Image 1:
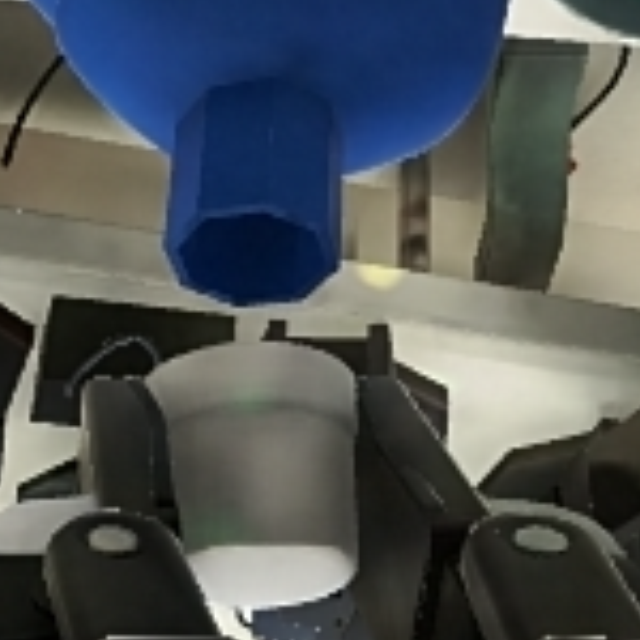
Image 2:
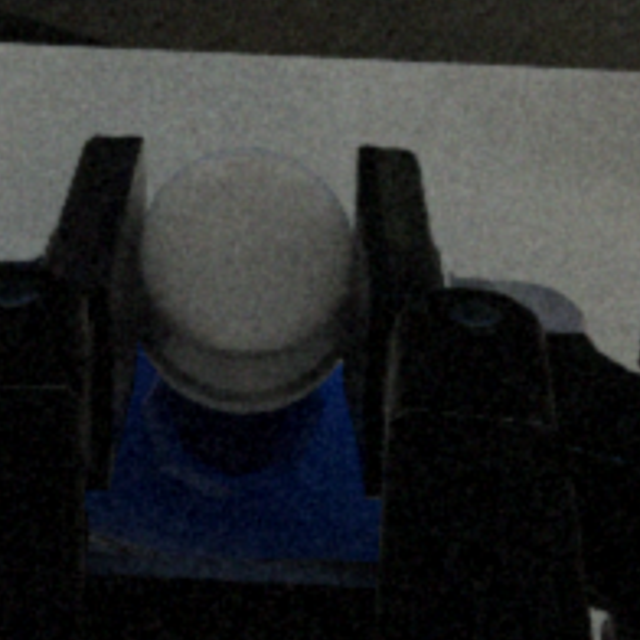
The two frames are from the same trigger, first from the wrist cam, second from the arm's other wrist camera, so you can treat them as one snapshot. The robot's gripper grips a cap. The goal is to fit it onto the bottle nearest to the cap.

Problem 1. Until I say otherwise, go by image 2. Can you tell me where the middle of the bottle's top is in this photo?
[238, 400]

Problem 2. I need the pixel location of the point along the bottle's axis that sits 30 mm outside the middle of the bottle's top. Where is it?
[280, 373]

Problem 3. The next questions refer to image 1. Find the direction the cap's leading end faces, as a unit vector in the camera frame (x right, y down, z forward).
[0.02, -0.89, 0.46]

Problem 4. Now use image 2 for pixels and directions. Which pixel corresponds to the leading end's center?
[243, 296]

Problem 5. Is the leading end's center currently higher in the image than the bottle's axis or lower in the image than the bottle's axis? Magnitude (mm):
10.2 mm higher

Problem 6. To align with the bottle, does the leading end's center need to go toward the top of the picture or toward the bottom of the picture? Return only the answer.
Down

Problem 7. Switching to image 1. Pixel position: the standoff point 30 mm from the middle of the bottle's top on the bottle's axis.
[235, 487]

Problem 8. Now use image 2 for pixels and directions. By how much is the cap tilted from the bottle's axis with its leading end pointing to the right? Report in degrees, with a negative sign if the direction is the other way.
+7

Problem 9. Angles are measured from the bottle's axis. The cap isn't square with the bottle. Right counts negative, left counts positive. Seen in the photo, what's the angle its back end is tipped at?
7°

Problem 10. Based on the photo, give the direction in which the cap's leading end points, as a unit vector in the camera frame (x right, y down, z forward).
[0.03, 0.40, 0.91]

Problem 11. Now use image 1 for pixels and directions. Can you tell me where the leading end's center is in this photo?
[244, 393]

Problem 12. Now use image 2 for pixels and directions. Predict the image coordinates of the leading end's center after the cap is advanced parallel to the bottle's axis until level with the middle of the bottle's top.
[229, 312]

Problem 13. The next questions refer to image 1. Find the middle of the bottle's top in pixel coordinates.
[251, 257]

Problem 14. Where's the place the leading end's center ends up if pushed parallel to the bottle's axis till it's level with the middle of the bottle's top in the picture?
[249, 308]

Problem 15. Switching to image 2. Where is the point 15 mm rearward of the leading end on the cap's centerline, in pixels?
[245, 266]

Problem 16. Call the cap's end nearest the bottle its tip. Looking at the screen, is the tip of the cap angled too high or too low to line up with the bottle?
Too low

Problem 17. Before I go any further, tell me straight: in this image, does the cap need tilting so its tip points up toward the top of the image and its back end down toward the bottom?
Yes

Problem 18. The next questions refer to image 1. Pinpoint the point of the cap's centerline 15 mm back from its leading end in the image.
[253, 511]

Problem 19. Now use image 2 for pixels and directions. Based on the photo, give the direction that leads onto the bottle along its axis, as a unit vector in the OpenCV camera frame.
[-0.10, 0.35, 0.93]

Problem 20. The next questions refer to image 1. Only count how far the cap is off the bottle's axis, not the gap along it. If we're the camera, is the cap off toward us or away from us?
away from us

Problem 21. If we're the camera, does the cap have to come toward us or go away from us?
toward us

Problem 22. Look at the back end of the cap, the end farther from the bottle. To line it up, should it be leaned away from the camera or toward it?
Toward it

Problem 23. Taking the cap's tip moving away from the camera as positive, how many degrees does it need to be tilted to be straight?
4°
